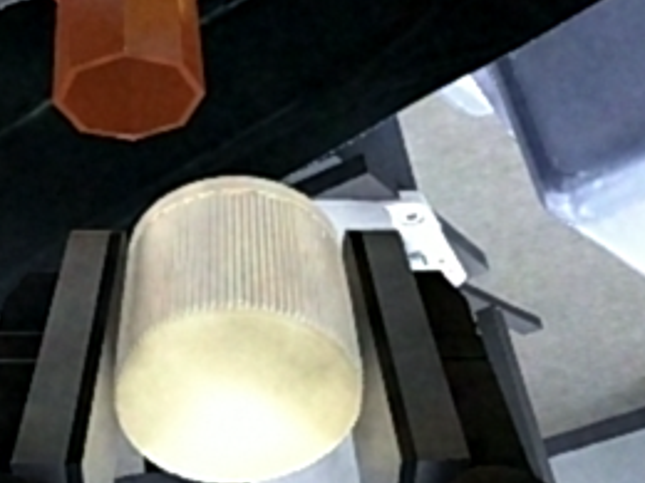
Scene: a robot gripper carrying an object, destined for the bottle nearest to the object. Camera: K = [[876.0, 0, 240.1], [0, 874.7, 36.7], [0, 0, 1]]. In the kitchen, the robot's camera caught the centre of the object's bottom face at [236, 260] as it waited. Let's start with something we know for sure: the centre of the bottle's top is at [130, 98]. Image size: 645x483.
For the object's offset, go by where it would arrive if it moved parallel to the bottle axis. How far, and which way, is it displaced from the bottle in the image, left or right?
14.3 mm right
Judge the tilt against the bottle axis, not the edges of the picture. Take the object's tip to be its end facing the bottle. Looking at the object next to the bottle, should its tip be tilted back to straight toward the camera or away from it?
Its tip should be tilted back toward the camera.
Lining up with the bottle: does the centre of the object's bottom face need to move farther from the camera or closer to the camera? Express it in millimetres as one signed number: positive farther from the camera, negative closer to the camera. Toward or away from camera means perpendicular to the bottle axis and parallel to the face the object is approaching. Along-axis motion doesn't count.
-0.3
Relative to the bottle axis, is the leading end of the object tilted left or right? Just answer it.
Right
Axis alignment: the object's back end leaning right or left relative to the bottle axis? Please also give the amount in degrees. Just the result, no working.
Left, 4.9°
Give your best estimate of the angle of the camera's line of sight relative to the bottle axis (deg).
53.5°
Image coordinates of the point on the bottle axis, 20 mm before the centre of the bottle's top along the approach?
[133, 206]
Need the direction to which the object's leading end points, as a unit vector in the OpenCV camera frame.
[-0.02, -0.44, 0.90]
